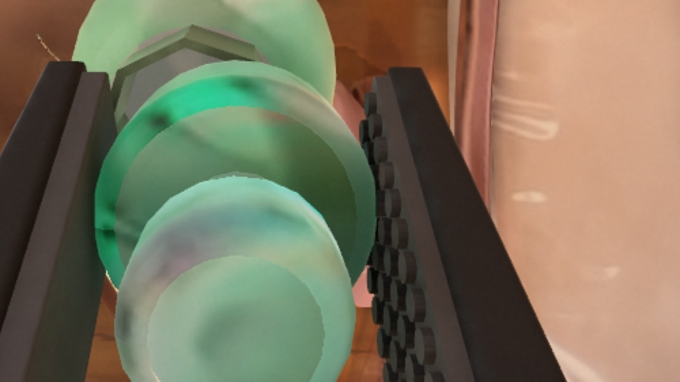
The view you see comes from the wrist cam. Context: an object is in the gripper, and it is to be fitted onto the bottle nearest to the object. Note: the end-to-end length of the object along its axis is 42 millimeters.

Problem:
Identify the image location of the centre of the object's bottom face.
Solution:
[237, 177]
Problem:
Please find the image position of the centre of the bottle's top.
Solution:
[192, 131]
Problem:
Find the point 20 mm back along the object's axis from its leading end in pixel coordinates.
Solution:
[237, 230]
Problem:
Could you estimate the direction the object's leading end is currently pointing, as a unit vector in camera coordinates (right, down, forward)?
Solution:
[-0.07, -0.16, 0.98]
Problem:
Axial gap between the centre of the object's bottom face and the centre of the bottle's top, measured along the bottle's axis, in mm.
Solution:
6.1 mm
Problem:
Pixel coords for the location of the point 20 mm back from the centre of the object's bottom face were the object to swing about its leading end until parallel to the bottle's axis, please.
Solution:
[235, 242]
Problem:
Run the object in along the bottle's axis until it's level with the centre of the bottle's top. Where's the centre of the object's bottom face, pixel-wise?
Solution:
[238, 162]
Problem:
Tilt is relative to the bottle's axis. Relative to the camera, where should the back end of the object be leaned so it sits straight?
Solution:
Away from the camera
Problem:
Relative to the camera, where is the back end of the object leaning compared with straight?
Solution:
Toward the camera
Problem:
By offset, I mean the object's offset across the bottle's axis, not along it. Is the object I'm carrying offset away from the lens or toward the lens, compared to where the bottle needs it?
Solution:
It's offset away from the lens.
